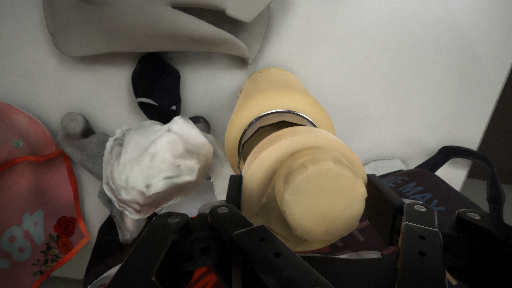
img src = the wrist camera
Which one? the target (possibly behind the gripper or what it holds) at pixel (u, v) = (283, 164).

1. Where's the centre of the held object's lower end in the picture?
(298, 181)
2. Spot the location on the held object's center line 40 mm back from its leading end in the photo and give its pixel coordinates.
(313, 216)
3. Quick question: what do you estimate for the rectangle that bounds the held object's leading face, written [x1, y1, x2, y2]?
[241, 126, 354, 231]
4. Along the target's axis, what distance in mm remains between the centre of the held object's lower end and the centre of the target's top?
26.2 mm
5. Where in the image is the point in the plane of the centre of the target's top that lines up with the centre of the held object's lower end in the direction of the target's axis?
(294, 164)
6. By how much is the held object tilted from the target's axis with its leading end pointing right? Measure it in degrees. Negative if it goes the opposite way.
-4
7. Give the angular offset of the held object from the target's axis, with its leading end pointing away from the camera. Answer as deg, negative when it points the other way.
1
